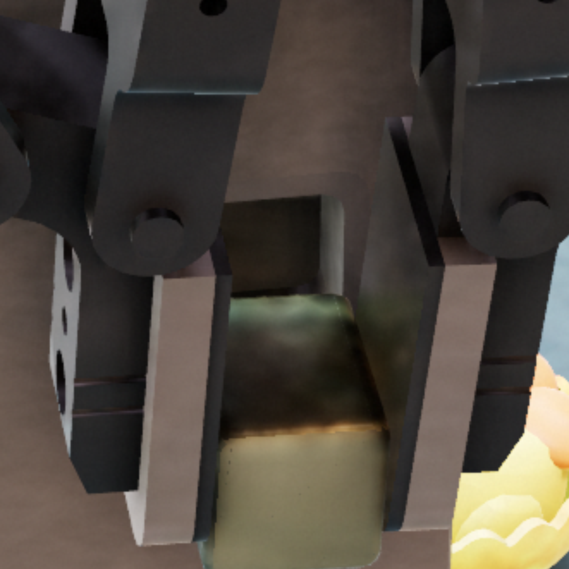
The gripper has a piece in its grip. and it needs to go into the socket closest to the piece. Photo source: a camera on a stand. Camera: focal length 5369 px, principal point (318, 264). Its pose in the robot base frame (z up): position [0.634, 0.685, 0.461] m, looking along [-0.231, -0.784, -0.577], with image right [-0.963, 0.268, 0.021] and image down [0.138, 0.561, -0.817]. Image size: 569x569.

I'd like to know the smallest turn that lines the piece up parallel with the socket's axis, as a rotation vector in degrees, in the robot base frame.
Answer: [0, 0, -1]
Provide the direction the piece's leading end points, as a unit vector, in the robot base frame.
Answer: [-0.09, -1.00, 0.01]
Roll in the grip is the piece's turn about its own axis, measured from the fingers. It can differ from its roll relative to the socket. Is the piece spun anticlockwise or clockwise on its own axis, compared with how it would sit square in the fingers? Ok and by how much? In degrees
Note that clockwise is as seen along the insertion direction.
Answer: Anticlockwise, 1°
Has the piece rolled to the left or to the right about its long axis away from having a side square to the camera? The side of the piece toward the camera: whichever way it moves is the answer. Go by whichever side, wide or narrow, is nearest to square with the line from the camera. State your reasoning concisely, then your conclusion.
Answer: Across its leading end, its midline runs from (170, 369) to (345, 360)
Square to the camera, that would run from (172, 389) to (343, 340)
So it's rolled about 16° to the right
Final answer: Right
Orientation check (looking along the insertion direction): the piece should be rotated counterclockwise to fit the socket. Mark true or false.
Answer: True
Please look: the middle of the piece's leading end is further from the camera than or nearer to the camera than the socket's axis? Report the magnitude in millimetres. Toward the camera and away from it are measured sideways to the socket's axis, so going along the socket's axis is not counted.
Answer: Further, 0.4 mm
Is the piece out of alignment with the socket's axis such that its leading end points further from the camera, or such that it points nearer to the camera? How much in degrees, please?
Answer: Nearer, 1°
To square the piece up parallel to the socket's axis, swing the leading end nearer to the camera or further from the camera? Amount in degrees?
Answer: Further, 1°
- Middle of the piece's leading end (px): (258, 365)
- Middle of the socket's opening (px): (241, 286)
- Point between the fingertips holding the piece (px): (283, 423)
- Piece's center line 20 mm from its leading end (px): (292, 485)
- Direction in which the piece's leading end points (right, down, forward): [-0.18, -0.58, 0.80]
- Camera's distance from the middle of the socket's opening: 55.3 cm
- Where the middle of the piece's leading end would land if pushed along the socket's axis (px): (238, 290)
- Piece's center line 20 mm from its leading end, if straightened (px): (290, 484)
